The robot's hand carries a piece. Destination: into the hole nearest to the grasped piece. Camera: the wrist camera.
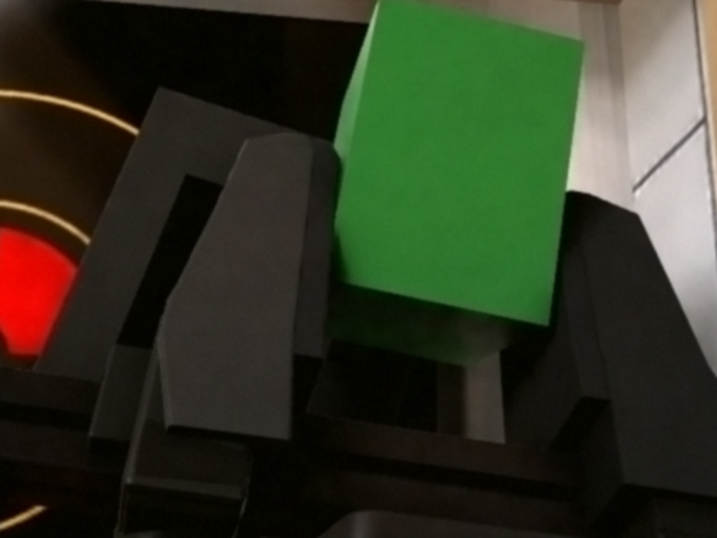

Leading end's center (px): (403, 231)
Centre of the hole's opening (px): (232, 321)
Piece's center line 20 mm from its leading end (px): (430, 196)
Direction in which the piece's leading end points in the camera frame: [-0.17, 0.29, 0.94]

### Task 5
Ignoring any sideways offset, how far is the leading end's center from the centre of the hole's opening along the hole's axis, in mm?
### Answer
Hard to tell when looking along the axis: about 0 to 8 mm. A side view would help.
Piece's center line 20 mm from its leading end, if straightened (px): (423, 183)
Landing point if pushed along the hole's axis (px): (399, 242)

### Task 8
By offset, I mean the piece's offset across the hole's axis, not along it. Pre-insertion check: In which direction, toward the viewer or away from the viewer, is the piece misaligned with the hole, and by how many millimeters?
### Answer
Away from the viewer, 17.8 mm

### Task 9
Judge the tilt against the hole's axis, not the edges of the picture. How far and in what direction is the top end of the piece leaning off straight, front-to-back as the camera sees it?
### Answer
4.7° toward the camera

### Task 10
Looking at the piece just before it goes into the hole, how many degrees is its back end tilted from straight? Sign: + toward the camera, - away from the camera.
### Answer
+4.7°

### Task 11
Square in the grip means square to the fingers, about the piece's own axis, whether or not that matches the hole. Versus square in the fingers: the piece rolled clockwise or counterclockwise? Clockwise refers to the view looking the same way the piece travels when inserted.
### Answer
Clockwise

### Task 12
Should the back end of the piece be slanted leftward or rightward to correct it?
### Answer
It should be slanted leftward.

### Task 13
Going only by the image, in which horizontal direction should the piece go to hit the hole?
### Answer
Leftward

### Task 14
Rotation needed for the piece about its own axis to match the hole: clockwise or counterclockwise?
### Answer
Clockwise
